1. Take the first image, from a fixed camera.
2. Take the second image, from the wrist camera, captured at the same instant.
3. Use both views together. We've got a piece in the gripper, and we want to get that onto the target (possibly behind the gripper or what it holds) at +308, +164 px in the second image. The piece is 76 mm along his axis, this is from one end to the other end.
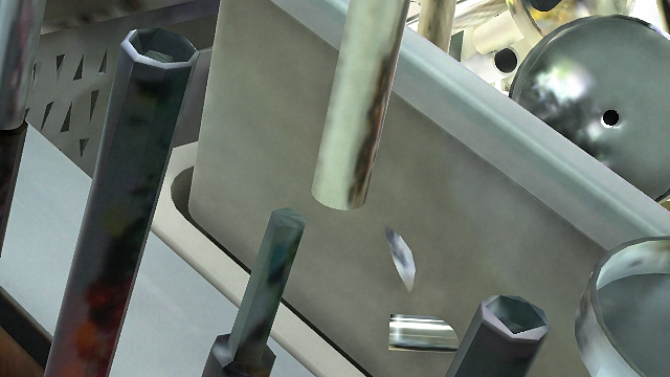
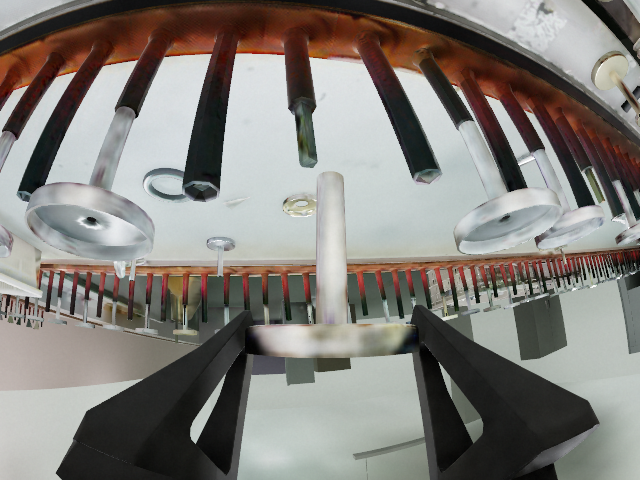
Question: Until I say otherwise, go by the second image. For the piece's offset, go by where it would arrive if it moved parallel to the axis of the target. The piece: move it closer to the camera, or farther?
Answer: Farther

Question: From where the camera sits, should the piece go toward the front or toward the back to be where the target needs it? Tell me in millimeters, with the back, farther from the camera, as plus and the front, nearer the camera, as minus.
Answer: +1.6 mm

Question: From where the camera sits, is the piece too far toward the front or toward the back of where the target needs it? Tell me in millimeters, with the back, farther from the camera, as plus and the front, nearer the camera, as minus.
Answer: -1.6 mm

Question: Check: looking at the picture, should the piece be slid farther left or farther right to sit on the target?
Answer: Farther left

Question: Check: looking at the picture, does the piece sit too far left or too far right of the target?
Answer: Too far right

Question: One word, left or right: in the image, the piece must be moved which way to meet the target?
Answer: left

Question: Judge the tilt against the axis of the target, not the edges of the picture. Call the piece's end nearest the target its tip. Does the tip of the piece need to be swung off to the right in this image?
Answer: No.

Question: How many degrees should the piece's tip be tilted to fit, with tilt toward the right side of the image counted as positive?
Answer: -5°

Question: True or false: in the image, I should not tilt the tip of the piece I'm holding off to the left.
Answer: False
